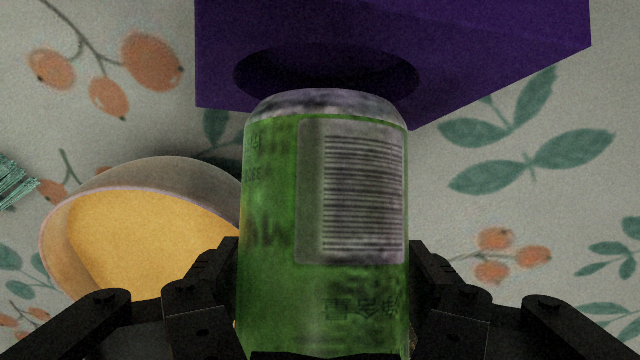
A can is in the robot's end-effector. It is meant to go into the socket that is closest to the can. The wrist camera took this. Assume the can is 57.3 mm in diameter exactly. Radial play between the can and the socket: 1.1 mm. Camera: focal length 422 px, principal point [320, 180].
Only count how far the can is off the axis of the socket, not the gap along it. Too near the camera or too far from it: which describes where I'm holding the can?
Too far from it.
